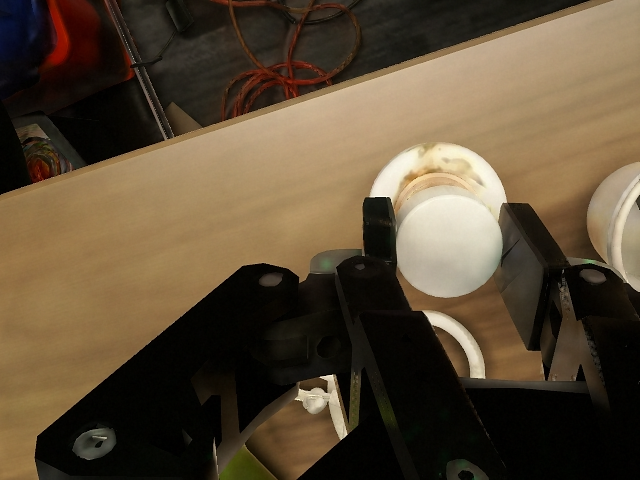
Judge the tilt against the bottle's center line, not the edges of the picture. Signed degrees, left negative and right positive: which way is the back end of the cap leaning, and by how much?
+6°

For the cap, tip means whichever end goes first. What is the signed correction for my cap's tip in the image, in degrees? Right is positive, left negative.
6°

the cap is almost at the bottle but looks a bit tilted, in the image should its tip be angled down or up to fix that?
its tip should be angled down.

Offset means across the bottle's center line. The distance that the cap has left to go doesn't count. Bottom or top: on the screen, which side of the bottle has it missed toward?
bottom
